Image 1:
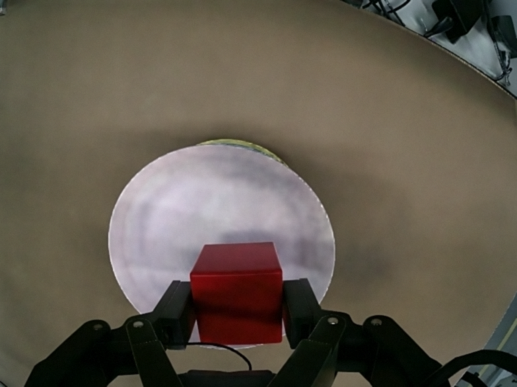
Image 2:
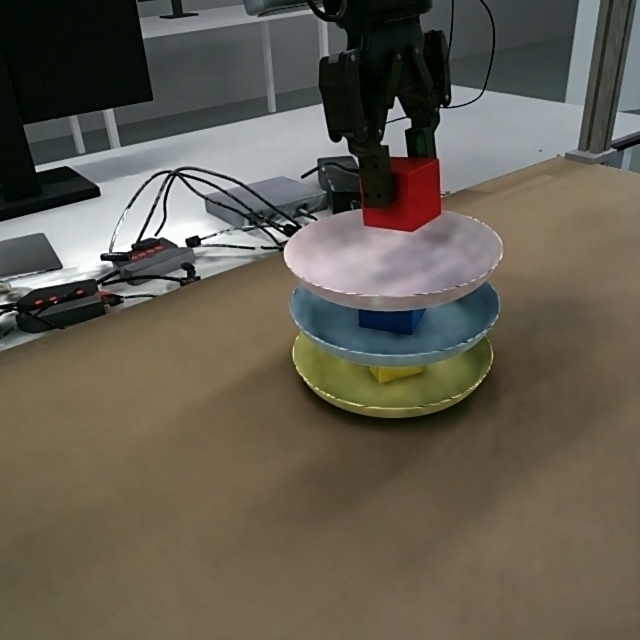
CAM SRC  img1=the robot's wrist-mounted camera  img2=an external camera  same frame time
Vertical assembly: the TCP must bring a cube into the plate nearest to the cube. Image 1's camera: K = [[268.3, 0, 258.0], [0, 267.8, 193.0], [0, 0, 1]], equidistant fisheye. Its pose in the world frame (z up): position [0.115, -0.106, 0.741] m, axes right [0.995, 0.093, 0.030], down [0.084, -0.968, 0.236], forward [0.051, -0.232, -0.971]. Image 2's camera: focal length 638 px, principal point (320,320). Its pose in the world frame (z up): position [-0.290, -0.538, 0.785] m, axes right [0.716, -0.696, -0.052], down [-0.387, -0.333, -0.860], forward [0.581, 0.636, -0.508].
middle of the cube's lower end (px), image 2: (402,221)
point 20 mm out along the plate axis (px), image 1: (213,278)
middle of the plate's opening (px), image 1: (216,265)
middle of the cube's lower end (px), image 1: (240,274)
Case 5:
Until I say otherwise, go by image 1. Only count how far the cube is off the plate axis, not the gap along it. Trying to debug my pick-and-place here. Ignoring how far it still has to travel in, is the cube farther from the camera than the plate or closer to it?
Closer
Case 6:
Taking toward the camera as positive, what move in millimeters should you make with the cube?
-4.1 mm
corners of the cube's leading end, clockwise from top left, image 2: (363,227), (393,210), (442,215), (412,233)
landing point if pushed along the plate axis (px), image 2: (402,238)
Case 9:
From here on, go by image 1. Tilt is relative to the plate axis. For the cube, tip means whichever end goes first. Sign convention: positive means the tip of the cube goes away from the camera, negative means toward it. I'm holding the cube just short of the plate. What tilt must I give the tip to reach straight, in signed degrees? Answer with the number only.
-6
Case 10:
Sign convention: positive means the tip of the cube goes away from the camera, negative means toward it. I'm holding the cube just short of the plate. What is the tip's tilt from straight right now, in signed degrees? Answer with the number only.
6
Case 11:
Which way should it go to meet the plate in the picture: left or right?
Left
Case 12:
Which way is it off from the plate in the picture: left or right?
Right
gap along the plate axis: 15.8 mm
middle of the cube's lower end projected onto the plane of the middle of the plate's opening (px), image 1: (241,264)
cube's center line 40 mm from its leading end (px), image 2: (399,175)
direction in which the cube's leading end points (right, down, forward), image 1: [-0.04, -0.13, 0.99]
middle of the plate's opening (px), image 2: (390,245)
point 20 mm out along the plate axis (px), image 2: (390,224)
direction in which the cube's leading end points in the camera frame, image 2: [0.12, 0.89, 0.44]
